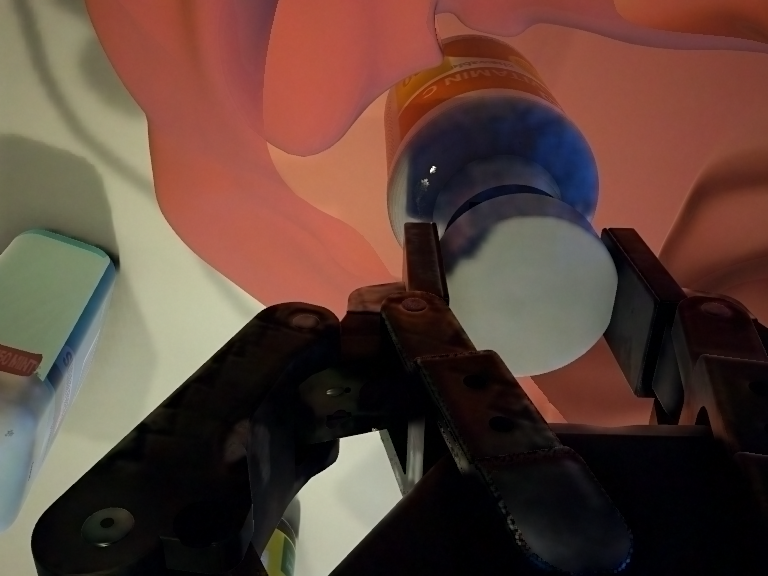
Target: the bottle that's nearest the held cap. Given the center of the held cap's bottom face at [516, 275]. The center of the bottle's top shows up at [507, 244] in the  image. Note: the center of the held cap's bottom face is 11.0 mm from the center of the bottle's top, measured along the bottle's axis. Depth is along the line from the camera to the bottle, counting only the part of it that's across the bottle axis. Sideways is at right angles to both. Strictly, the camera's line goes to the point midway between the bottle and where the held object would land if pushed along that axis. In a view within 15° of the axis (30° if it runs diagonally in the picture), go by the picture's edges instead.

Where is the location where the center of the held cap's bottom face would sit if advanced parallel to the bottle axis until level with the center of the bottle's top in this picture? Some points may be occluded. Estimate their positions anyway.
[508, 251]
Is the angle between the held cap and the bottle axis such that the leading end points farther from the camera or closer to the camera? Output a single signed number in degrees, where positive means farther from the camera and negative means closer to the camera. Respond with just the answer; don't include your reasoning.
4.3
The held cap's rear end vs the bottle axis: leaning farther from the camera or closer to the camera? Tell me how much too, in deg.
4.3° closer
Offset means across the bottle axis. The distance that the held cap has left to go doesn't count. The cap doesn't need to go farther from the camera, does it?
No, it doesn't.
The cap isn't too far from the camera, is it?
Yes, it is.
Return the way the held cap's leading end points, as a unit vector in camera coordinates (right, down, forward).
[-0.01, -0.47, 0.88]
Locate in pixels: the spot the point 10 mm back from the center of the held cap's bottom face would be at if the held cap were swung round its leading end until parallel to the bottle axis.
[524, 299]
